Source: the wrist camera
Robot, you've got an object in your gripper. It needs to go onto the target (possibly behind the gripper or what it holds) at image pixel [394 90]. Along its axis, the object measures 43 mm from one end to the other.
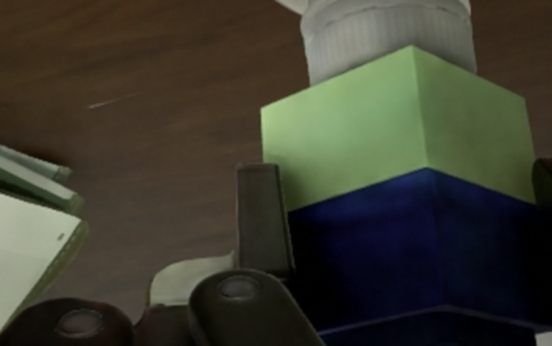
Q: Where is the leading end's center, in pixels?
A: (392, 102)
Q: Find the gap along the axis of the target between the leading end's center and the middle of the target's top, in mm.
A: 1.2
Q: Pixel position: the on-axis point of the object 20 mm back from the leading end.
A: (405, 217)
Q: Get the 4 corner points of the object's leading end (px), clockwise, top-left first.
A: (259, 107), (411, 43), (525, 96), (377, 148)
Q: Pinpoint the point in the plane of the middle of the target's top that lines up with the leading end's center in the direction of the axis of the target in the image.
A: (391, 95)
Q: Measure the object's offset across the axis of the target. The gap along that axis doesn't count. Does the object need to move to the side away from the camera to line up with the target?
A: No
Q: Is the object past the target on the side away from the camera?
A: Yes
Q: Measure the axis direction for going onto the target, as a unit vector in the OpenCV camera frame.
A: [-0.04, -0.88, 0.47]
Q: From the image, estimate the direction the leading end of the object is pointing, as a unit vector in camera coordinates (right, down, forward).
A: [-0.04, -0.89, 0.45]
